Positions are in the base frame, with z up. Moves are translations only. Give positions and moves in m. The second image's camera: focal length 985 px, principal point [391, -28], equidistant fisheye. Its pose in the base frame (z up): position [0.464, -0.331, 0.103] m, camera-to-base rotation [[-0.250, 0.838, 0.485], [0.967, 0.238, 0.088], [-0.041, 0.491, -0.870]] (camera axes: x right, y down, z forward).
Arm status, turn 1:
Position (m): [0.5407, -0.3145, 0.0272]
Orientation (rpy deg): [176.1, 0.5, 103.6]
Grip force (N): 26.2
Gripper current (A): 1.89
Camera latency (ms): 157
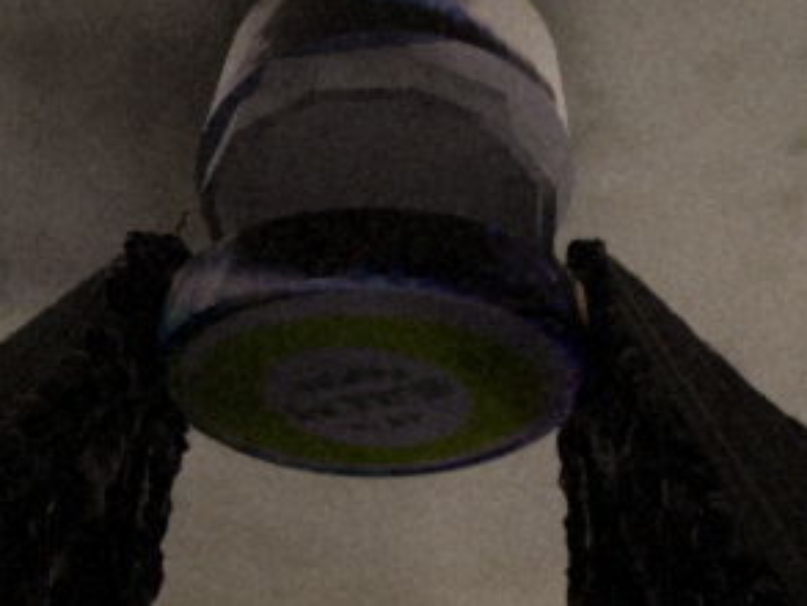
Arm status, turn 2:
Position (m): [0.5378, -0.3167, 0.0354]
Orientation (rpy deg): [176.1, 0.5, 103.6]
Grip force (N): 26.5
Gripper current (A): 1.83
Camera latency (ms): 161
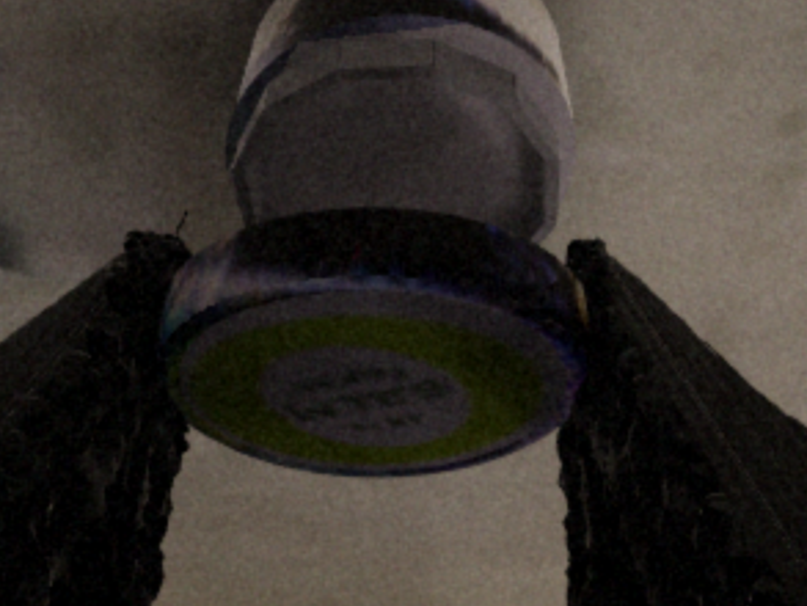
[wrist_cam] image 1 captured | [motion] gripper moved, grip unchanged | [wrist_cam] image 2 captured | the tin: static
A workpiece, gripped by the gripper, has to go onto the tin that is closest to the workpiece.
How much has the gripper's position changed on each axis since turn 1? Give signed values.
[-0.0029, -0.0022, 0.0082]
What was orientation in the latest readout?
[176.1, 0.5, 103.6]
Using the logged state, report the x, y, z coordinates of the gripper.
[0.5378, -0.3167, 0.0354]
